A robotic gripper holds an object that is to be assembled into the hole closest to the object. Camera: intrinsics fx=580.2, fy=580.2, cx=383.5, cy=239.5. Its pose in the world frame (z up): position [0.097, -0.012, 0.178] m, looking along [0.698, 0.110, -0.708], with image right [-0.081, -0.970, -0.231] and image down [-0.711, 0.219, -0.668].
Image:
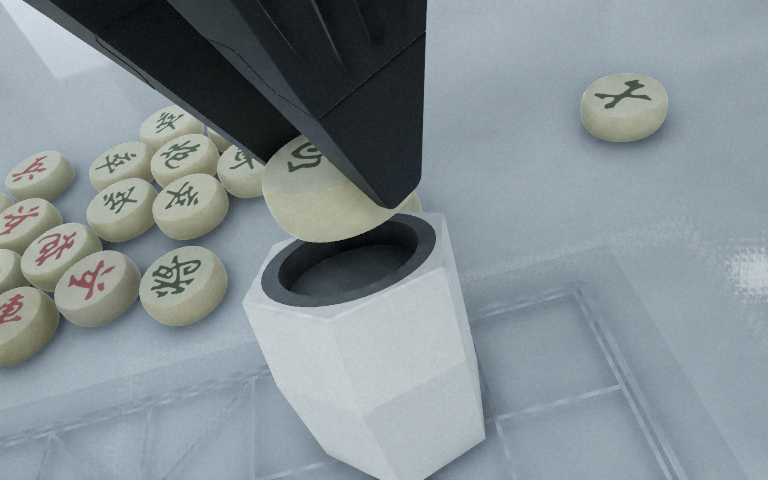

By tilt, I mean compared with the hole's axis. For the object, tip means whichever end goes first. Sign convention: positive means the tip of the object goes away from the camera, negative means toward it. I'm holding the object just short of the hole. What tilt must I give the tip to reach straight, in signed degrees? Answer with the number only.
-9
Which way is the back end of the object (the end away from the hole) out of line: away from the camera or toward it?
Toward it
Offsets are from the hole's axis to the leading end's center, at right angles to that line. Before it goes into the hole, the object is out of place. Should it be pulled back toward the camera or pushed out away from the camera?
Pushed out
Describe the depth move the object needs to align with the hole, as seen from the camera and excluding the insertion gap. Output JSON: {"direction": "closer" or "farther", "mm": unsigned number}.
{"direction": "farther", "mm": 3.5}
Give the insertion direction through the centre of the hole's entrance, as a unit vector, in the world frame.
[-0.34, 0.00, -0.94]
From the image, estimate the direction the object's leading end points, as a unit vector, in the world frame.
[-0.17, -0.05, -0.98]
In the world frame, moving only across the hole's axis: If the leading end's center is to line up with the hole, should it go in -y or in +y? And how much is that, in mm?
+y, 4.9 mm
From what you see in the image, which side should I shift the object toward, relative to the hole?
The left
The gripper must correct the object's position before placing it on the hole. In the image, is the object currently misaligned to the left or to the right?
To the right
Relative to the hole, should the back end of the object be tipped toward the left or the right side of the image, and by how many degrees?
Toward the right side, 5 degrees
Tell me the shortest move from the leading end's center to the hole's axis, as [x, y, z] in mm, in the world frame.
[2.5, 4.9, -0.9]
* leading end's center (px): (348, 198)
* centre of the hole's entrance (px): (347, 254)
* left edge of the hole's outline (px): (277, 276)
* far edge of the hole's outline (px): (340, 226)
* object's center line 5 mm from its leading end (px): (341, 181)
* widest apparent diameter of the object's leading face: 143 px
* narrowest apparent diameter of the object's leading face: 72 px
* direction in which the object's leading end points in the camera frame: [0.29, 0.76, 0.58]
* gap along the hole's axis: 16.4 mm
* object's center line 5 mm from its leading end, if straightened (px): (342, 179)
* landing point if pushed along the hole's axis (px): (365, 255)
